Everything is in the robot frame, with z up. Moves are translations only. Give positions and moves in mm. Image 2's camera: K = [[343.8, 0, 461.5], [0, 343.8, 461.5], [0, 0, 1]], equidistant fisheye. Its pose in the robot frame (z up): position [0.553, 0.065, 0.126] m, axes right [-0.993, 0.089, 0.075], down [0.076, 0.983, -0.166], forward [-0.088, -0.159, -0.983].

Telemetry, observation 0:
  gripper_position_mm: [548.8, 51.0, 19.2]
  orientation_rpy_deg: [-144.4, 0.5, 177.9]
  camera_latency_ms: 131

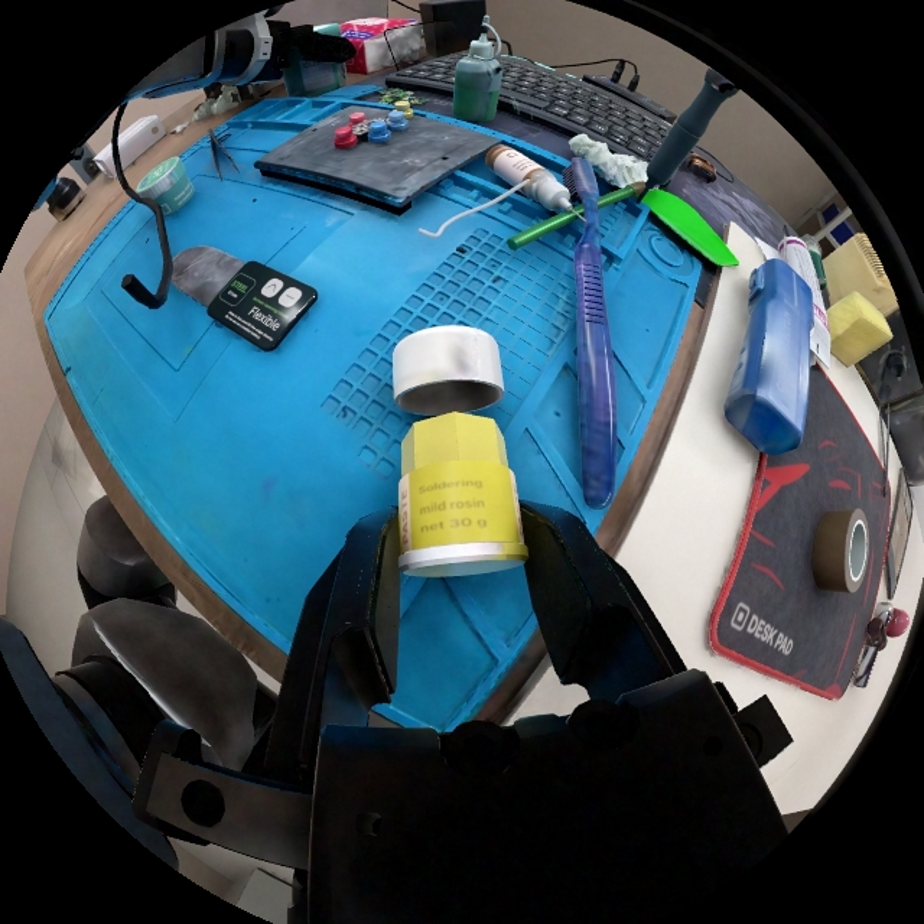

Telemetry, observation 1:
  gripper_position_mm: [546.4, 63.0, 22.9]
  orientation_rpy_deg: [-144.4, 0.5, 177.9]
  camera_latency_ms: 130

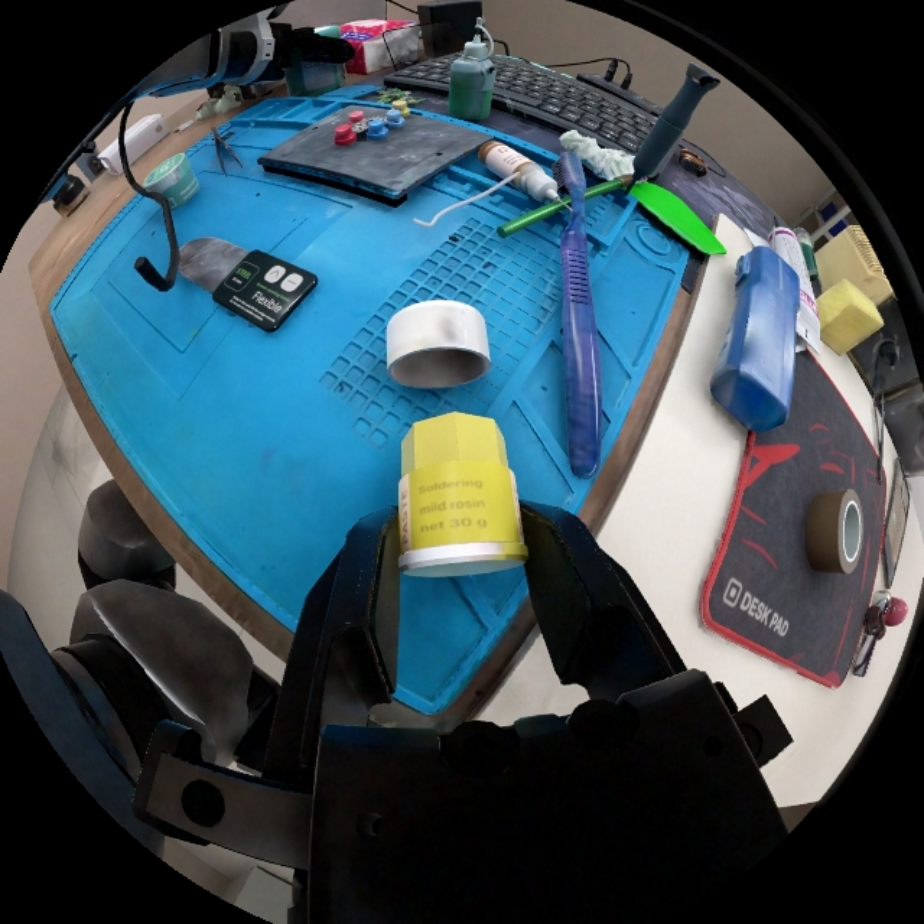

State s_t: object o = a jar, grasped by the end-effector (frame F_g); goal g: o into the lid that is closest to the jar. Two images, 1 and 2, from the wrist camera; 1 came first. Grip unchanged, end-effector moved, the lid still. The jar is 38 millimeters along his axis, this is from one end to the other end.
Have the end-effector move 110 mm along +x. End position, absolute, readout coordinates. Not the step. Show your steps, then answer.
Now at [546.4, 63.0, 22.9]
Move by [110.0, 0.0, 0.0]
x: 546.4 + 110.0 = 656.4
y: 63.0 + 0.0 = 63.0
z: 22.9 + 0.0 = 22.9
Answer: [656.4, 63.0, 22.9]
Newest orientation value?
[-144.4, 0.5, 177.9]
